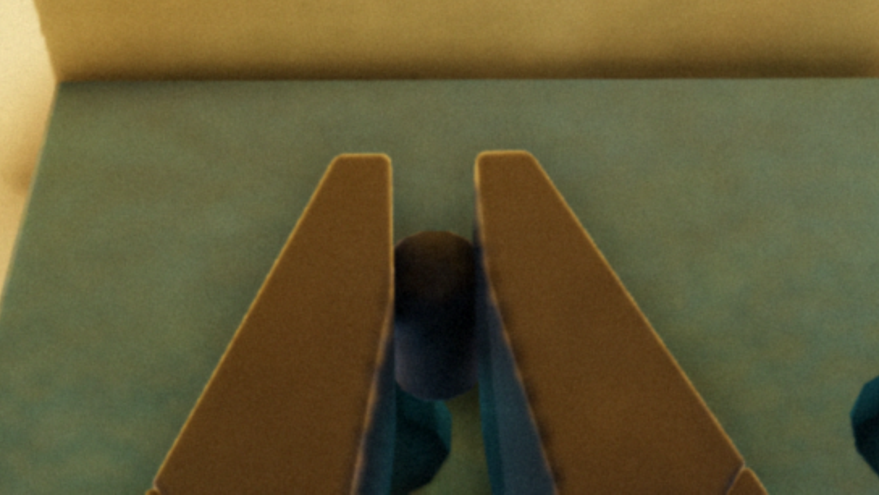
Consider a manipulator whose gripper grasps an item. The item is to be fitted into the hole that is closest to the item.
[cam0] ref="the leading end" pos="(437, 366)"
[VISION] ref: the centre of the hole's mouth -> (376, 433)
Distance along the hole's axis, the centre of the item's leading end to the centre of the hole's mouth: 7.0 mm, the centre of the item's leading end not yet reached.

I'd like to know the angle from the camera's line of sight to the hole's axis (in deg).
30
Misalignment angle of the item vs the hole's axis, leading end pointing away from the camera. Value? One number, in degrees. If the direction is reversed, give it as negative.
-6
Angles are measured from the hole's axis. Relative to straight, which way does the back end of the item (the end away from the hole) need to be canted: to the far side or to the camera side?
Camera side
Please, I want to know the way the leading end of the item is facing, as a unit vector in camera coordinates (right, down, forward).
[0.00, 0.73, 0.69]
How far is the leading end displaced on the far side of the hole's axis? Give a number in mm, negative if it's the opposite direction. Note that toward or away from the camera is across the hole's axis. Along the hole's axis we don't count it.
1.5
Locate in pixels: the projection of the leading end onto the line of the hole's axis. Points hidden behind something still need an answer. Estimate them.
(371, 389)
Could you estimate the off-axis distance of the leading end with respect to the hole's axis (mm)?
5.8
